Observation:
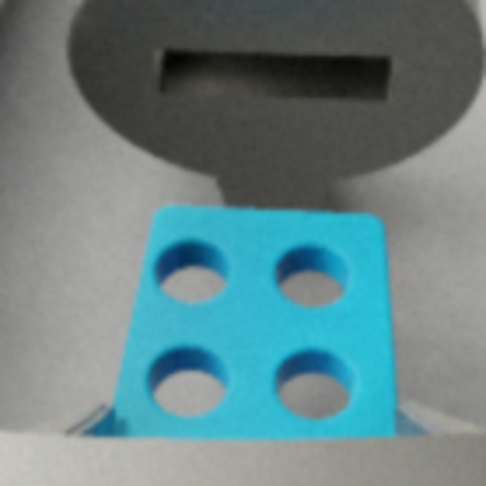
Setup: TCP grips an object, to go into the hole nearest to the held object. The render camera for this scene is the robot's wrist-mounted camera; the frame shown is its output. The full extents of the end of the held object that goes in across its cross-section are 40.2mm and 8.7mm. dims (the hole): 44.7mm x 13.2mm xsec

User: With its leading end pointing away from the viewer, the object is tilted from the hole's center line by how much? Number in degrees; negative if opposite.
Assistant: 5

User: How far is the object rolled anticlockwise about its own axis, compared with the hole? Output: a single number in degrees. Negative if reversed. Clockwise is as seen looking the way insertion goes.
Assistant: 0

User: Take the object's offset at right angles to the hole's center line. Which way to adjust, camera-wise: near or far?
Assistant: Near.

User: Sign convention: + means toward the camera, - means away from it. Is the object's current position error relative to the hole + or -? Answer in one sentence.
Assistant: The error is -.
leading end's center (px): (267, 221)
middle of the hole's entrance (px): (275, 76)
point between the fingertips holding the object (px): (247, 428)
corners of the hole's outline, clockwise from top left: (153, 49), (399, 57), (392, 100), (158, 92)
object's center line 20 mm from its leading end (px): (263, 322)
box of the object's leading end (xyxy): [157, 202, 378, 238]
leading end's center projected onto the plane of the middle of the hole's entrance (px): (274, 84)
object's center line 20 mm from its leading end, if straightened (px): (262, 327)
